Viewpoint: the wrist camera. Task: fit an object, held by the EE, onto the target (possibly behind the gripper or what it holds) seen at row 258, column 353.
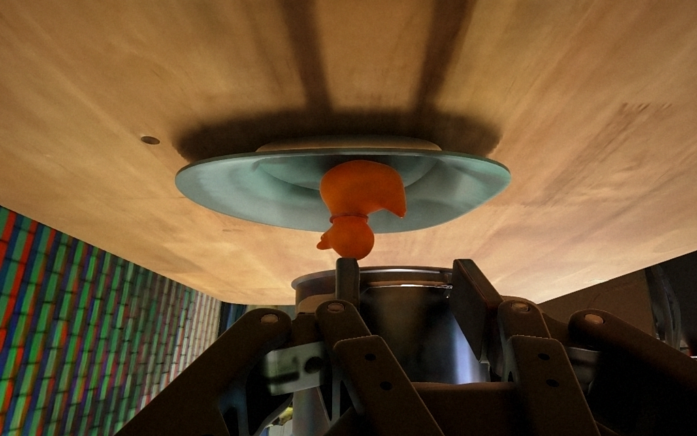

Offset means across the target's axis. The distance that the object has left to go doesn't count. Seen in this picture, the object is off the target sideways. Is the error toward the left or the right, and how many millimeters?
Toward the right, 17 mm
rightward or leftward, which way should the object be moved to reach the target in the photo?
leftward
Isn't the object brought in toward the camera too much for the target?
Yes
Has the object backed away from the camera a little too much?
No
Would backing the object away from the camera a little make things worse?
No
